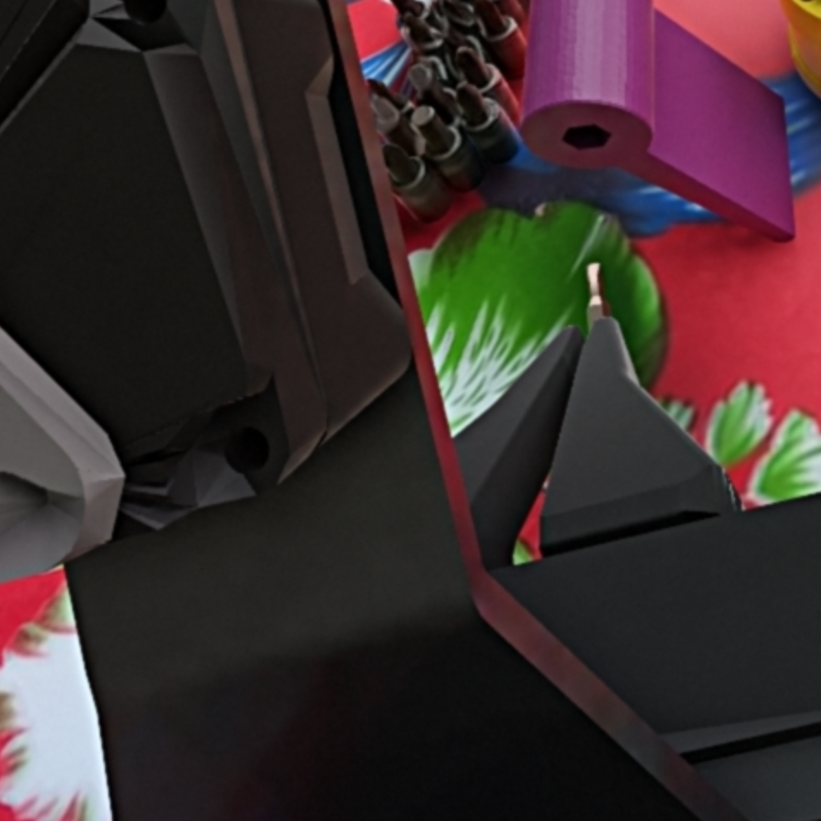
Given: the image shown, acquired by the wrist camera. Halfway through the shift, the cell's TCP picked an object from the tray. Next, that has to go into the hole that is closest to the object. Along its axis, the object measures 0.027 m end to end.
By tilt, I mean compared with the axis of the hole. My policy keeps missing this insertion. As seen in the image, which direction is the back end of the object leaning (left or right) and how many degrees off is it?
Right, 8 degrees

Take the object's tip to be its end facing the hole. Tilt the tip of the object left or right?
Right

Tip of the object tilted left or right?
Left

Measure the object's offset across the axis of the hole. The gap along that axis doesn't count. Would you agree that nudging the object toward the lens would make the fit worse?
No

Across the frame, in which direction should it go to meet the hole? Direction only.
left
